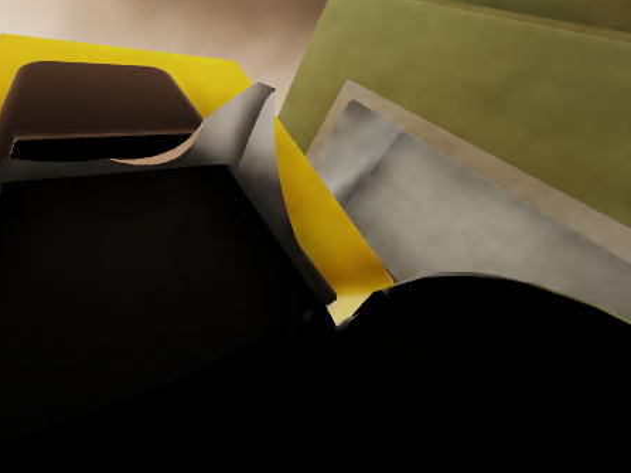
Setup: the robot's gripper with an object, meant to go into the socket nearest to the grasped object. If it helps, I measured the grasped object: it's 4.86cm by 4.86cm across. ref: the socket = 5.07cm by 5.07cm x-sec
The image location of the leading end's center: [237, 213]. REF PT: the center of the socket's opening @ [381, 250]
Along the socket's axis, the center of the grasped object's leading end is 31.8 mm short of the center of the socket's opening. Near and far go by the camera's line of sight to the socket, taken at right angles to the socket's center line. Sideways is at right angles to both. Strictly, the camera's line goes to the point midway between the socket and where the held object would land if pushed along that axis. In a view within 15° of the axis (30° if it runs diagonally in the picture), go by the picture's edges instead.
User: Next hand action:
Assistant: Swing the object's tail end 7° down in the image and 4° towards the camera, pivoting on its leading end. Roll it 5° counterclockwise, as seen from its tail end. Move the object 13 mm down in the image and 3 mm towards the camera. Then slide it straight in.
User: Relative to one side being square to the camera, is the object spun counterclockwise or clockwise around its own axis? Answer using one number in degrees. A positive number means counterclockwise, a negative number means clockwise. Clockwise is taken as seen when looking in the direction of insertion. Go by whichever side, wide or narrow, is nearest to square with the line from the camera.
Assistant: 33
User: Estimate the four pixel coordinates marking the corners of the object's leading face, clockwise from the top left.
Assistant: [237, 59], [404, 286], [237, 387], [191, 193]
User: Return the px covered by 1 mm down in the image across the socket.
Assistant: 5.2
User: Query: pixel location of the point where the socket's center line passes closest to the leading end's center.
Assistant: [265, 282]
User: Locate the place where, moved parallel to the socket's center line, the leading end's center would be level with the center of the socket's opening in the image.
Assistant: [344, 196]
